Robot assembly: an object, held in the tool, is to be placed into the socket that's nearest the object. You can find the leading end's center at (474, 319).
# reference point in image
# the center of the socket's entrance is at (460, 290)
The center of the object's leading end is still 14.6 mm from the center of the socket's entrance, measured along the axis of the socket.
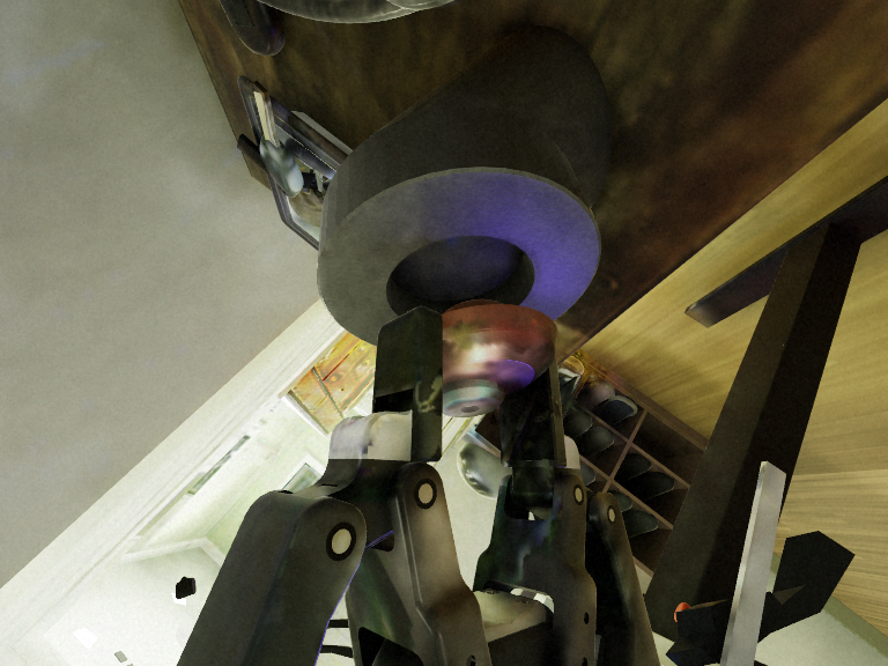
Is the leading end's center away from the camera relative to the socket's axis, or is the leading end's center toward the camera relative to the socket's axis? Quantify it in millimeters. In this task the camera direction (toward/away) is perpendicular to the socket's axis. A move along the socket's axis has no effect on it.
2.8 mm toward
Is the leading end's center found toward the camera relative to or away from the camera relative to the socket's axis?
Toward
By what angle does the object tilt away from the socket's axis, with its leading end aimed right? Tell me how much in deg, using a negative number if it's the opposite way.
1
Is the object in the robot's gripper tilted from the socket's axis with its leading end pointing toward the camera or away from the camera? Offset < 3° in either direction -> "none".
none
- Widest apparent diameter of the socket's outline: 150 px
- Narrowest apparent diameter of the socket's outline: 92 px
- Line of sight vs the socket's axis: 53°
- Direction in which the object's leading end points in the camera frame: [-0.09, -0.85, 0.52]
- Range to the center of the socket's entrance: 13.8 cm
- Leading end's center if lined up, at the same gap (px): (466, 325)
